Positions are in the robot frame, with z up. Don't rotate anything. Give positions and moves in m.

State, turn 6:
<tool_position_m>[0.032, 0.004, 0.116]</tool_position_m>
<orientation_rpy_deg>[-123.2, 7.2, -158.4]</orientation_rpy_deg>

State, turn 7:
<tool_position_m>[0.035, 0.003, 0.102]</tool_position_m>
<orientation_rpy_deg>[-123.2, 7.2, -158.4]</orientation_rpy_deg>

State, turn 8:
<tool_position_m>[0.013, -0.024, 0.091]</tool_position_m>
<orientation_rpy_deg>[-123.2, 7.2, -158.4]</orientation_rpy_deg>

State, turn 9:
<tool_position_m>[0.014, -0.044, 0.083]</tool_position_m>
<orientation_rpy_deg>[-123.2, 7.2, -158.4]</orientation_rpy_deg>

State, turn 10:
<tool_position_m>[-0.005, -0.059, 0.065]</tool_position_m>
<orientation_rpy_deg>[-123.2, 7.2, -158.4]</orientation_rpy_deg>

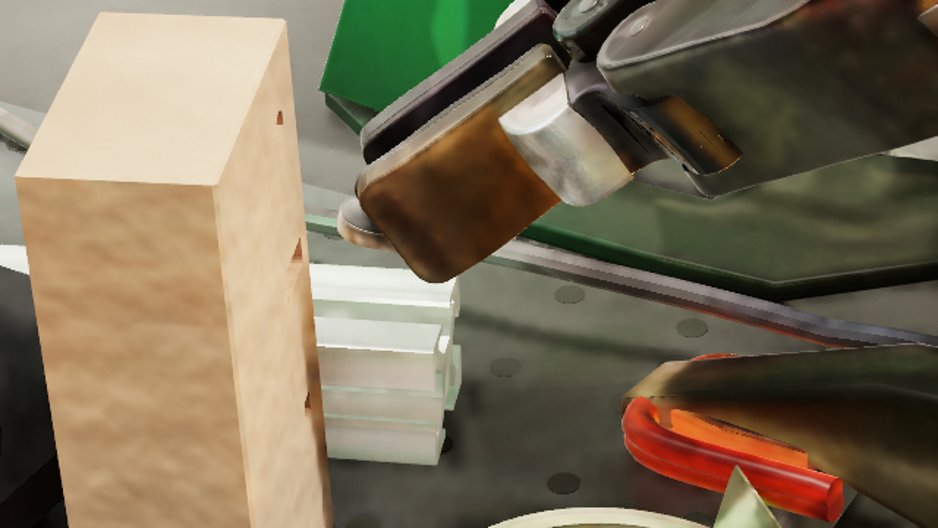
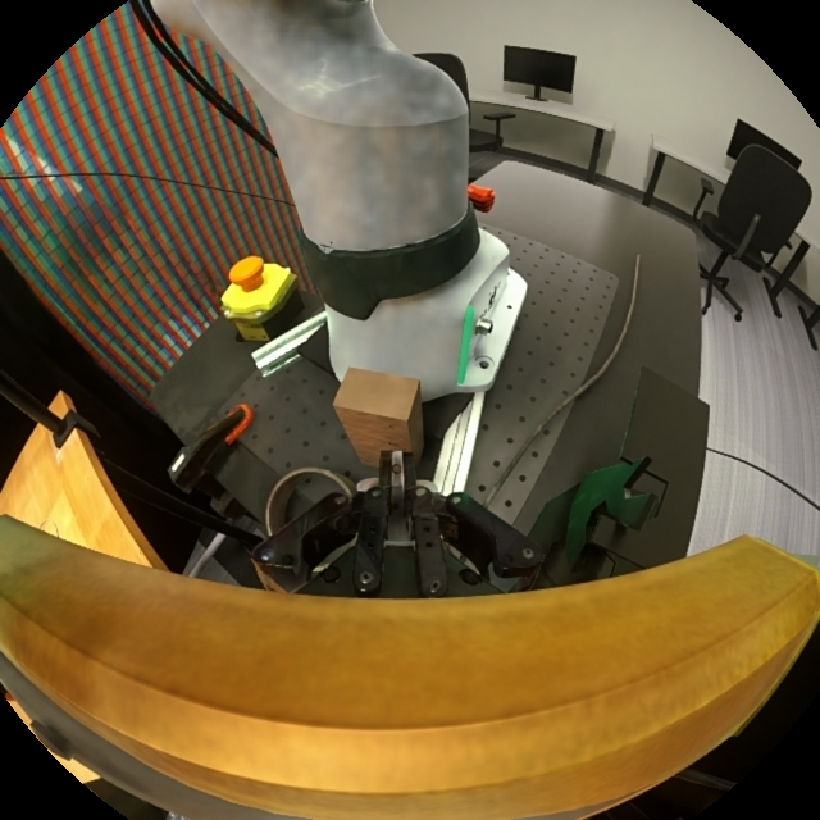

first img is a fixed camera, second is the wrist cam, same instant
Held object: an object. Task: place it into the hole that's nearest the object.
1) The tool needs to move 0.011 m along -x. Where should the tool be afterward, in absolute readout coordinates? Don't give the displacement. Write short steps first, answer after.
Now at [-0.005, -0.059, 0.065]
Move by [-0.011, 0.000, 0.000]
x: -0.005 - 0.011 = -0.016
y: -0.059 + 0.000 = -0.059
z: 0.065 + 0.000 = 0.065
So: [-0.016, -0.059, 0.065]
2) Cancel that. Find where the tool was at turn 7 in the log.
[0.035, 0.003, 0.102]
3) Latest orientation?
[-123.2, 7.2, -158.4]
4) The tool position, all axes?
[-0.005, -0.059, 0.065]
